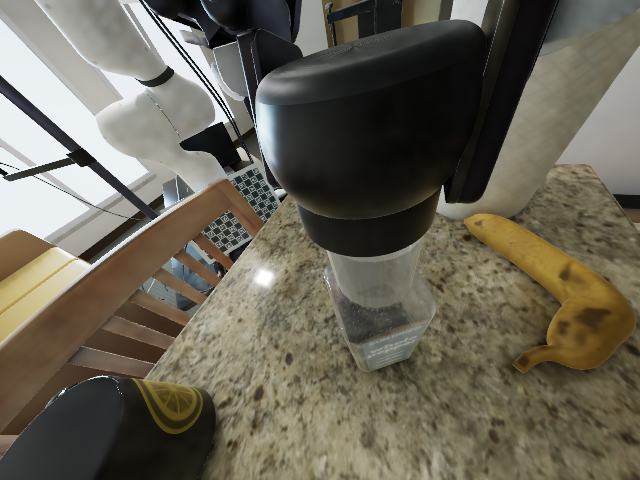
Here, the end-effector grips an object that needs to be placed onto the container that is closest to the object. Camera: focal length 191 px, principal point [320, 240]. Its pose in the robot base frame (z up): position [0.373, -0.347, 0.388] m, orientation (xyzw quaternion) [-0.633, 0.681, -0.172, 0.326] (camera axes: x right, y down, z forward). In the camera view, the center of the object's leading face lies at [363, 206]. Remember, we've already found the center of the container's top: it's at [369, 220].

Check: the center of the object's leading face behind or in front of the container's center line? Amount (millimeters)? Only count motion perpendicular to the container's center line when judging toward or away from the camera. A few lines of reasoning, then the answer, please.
Leading end at [363, 206], container at [369, 220]
Gap along the axis ≈ 9.1 mm
Pushed straight on, it lands at [364, 223]
Its miss has a component of 2.8 px toward the viewer
Scale that way ≈ 1.69 px/mm
Offset = 2.8 / 1.69 = 1.7 mm
Answer: 1.7 mm in front
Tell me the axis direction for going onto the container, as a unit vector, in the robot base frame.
[0.00, 0.00, -1.00]
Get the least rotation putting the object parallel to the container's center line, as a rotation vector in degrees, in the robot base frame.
[-1, 0, 0]
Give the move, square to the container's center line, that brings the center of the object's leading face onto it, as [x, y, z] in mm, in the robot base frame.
[1.4, -2.3, 0.0]
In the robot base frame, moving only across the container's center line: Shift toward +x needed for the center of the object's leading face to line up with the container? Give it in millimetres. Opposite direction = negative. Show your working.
Move to the right ≈ 2.1 mm, along [-0.10, -0.99, 0.00]
Move away from the viewer ≈ 1.7 mm, along [0.99, -0.10, 0.00]
x: 2.1 × -0.1 + 1.7 × 0.99 = 1.5 mm
Answer: +1.5
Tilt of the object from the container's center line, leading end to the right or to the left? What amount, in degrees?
1° left
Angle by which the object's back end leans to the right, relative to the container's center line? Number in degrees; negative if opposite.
+1
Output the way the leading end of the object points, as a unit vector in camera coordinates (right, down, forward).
[0.21, 0.65, 0.73]
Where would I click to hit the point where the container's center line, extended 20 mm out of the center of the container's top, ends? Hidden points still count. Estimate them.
[367, 177]
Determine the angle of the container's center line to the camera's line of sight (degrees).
46
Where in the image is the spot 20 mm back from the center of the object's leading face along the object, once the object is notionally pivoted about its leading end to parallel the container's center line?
[359, 154]
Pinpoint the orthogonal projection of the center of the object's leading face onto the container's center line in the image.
[368, 202]
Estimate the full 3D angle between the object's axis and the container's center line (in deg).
1
